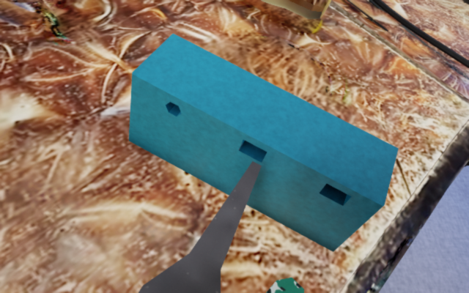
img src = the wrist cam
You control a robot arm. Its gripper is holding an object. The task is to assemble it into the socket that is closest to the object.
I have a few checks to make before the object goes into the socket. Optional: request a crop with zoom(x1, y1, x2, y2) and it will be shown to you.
zoom(210, 110, 310, 210)
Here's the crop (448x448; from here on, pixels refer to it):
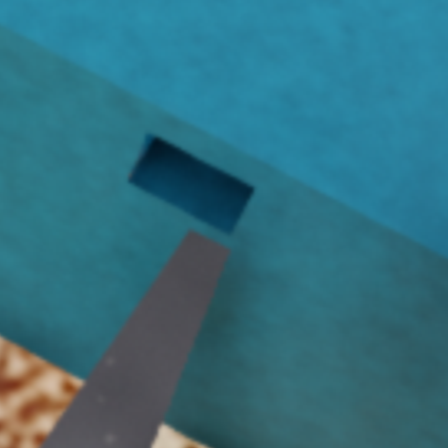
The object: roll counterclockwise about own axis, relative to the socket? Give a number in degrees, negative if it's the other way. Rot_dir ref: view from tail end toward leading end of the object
1
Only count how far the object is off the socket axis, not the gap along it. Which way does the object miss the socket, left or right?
right
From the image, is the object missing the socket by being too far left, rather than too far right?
No
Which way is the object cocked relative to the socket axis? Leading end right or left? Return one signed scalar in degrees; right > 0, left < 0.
-1
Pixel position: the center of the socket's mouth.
(189, 184)
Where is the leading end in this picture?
(201, 257)
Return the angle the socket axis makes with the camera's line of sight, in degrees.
51°
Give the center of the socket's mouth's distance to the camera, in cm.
16.7 cm
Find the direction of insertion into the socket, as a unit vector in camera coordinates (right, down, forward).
[0.42, -0.66, 0.62]
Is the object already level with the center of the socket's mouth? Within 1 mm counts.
no
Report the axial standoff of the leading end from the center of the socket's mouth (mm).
7.0 mm
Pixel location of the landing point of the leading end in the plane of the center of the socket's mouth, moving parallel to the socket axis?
(231, 204)
